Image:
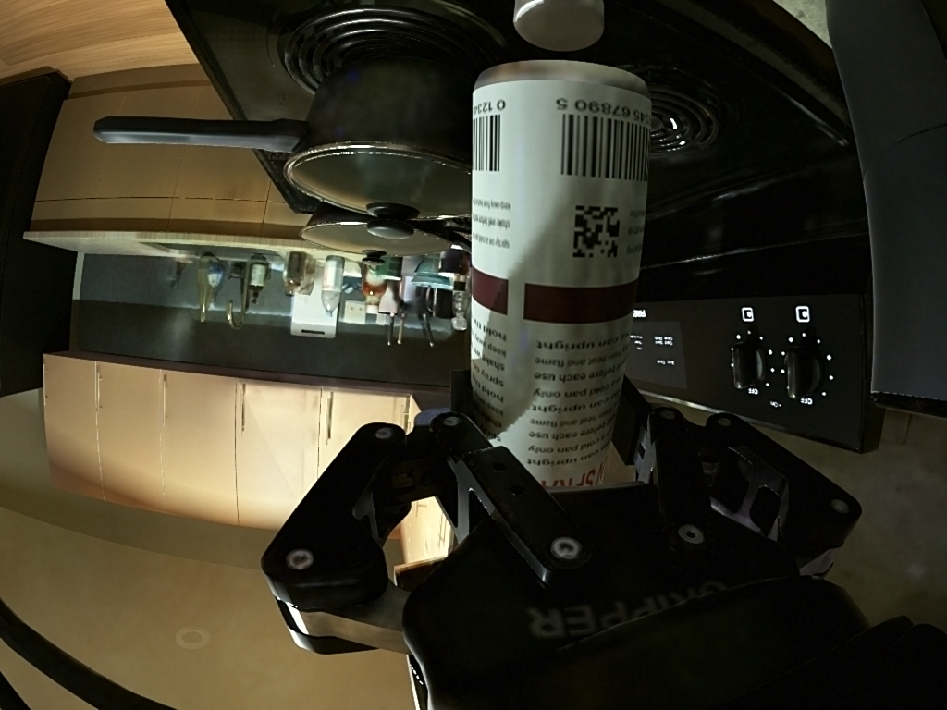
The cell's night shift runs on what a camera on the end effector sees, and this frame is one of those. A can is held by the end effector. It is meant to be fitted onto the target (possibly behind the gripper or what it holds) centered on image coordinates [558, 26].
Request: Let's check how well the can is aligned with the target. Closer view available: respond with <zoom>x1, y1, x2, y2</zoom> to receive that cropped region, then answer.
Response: <zoom>417, 0, 947, 530</zoom>
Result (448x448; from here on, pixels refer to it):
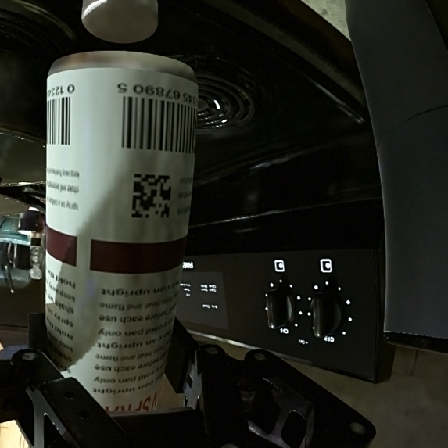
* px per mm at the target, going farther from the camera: 1.8
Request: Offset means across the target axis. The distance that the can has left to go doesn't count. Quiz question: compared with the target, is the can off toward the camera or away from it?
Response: Away from it
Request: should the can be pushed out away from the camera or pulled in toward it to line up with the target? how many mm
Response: pulled in toward the camera, 11.5 mm
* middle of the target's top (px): (119, 22)
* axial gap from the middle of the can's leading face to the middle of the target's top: 11.6 mm
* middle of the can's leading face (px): (122, 66)
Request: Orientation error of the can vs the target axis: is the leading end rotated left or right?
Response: left
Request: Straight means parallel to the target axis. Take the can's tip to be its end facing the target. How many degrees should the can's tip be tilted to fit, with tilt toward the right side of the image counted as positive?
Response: 2°
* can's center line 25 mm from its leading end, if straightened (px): (120, 126)
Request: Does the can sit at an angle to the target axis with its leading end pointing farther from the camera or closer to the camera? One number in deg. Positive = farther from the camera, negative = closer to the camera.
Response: -23
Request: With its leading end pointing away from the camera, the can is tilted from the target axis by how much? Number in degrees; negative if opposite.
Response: -23
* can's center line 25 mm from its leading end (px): (121, 133)
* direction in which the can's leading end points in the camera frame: [0.01, -0.91, -0.42]
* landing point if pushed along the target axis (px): (123, 42)
